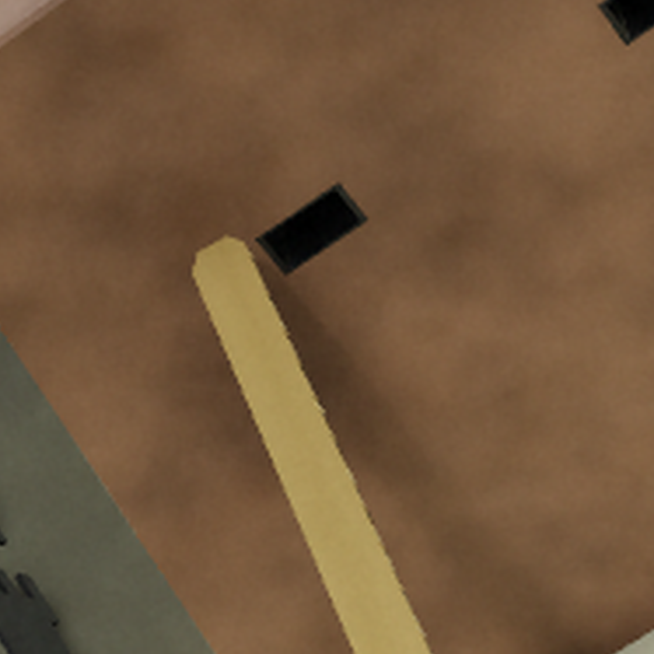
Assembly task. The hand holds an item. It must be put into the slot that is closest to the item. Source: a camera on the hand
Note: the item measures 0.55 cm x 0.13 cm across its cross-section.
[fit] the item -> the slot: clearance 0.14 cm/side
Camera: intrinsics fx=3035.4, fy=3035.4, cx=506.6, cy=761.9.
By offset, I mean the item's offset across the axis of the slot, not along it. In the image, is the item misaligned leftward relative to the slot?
Yes

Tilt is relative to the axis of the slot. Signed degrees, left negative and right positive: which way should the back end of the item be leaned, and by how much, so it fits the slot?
-14°

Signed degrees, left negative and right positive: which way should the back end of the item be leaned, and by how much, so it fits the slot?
-14°

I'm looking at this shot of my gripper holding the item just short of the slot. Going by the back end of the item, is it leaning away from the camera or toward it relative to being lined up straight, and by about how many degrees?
Away from the camera, 10°

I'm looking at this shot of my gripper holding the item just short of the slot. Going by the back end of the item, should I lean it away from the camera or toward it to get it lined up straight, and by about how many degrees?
Toward the camera, 10°

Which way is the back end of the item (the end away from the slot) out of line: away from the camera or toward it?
Away from the camera

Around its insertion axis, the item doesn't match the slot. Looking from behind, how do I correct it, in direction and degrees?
Counter-clockwise by 9°

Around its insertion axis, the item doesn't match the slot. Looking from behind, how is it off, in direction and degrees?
Clockwise by 9°

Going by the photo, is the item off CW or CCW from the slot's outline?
It's off 9° CW.
